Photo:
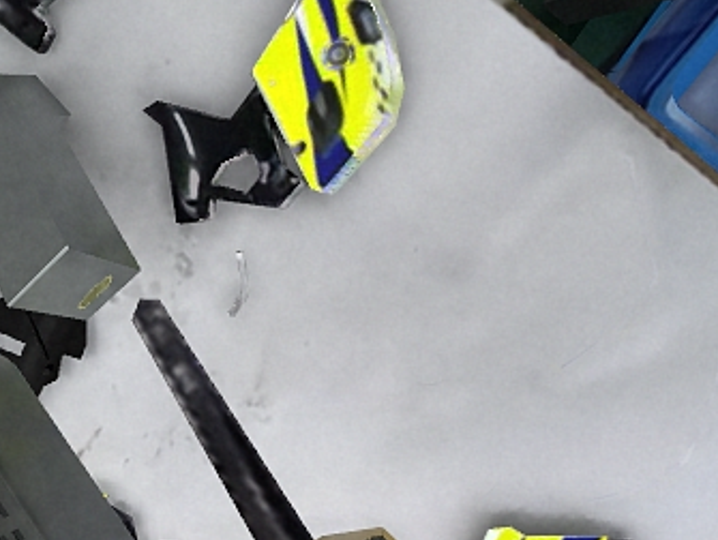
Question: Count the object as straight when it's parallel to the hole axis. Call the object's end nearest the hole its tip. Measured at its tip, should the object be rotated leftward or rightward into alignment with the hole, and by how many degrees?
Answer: Rightward, 2°
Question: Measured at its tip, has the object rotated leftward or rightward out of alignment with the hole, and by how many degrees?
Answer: Leftward, 2°
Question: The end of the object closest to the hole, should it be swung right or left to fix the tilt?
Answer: It should be swung right.
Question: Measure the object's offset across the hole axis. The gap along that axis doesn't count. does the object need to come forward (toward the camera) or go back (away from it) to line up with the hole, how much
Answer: back, 2.2 mm
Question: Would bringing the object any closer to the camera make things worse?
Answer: Yes
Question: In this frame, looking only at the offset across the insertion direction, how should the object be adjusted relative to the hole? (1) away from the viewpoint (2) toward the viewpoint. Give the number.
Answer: 1
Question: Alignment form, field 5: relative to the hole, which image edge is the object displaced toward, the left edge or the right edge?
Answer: Right edge
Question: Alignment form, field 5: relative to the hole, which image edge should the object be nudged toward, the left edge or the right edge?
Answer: Left edge
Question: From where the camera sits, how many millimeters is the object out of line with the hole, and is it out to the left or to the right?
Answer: 9.6 mm, to the right
